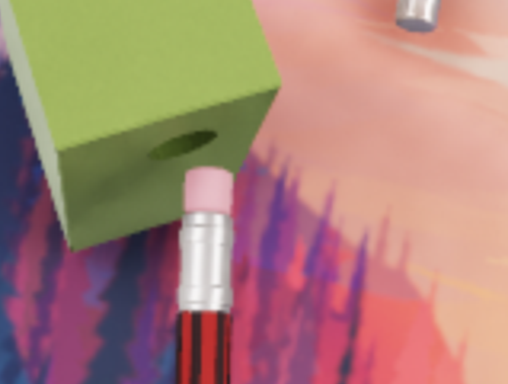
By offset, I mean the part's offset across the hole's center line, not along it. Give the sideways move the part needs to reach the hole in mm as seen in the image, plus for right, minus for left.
-2.5 mm
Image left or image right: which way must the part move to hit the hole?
Image left
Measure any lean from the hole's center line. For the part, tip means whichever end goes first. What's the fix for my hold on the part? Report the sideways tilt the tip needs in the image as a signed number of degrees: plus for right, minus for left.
-20°
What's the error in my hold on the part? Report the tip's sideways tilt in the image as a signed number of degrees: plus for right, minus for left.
20°
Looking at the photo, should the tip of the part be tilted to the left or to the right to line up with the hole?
To the left.
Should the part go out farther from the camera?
Yes
